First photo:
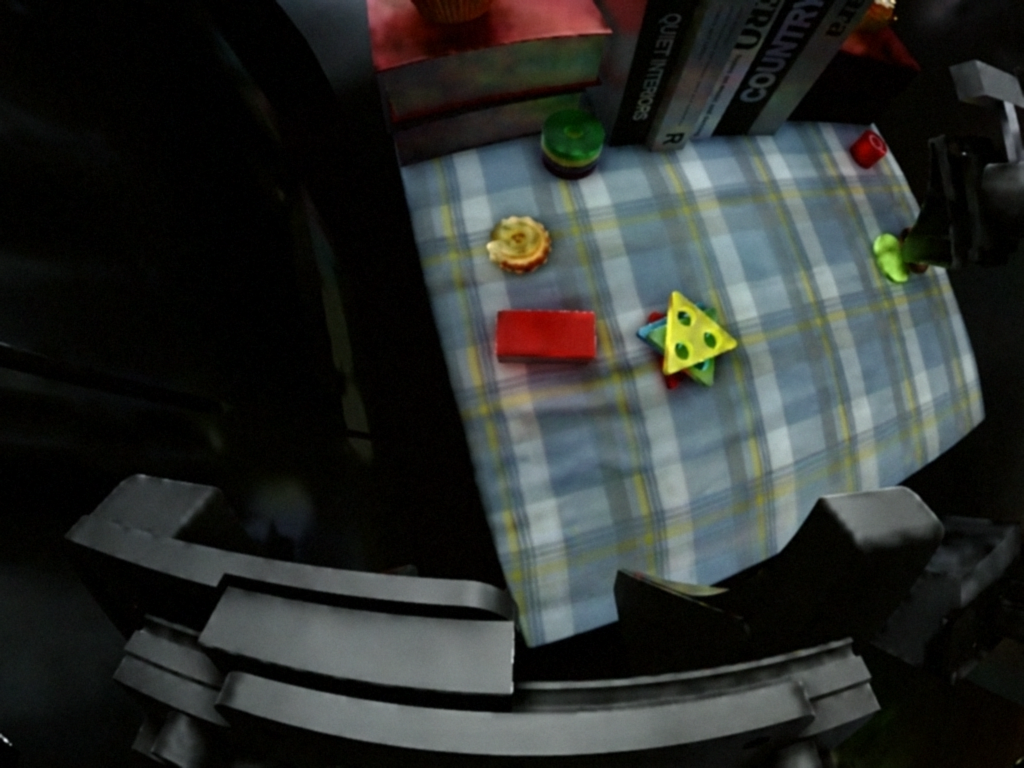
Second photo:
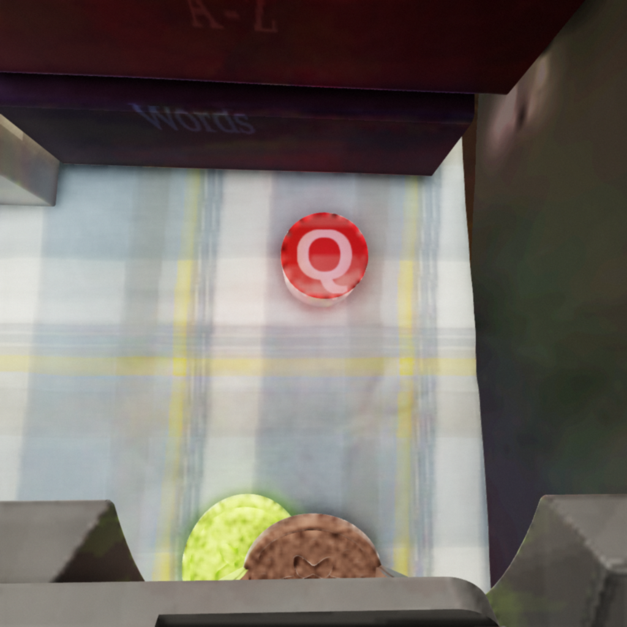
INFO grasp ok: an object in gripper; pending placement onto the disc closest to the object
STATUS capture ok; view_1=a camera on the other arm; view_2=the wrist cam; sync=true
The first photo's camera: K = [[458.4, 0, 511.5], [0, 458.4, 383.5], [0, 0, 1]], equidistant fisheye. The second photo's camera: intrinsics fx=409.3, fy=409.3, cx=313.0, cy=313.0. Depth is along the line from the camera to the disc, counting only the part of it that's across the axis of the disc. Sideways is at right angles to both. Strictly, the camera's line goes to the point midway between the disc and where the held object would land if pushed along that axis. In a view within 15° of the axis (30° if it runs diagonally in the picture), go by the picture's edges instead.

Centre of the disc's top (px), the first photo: (894, 257)
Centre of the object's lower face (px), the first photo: (912, 250)
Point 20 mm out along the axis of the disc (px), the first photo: (908, 249)
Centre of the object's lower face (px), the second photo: (312, 571)
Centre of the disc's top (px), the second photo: (241, 566)
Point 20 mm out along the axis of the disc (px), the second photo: (232, 599)
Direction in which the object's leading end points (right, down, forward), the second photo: [-0.04, -0.11, 0.99]
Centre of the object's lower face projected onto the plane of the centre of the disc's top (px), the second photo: (311, 561)
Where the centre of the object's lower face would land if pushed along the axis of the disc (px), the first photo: (908, 253)
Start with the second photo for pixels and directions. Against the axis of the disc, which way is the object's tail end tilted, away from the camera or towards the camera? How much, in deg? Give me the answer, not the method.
11.7° away
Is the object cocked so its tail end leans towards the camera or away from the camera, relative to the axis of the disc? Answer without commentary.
Away
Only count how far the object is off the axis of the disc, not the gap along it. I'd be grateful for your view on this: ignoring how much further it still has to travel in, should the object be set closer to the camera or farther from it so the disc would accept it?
farther
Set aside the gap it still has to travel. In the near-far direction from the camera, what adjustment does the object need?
Move it farther from the camera.
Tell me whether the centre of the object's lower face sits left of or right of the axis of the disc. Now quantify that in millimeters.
25.0 mm right
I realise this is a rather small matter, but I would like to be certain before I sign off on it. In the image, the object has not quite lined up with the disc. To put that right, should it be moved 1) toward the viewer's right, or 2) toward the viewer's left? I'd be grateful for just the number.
2
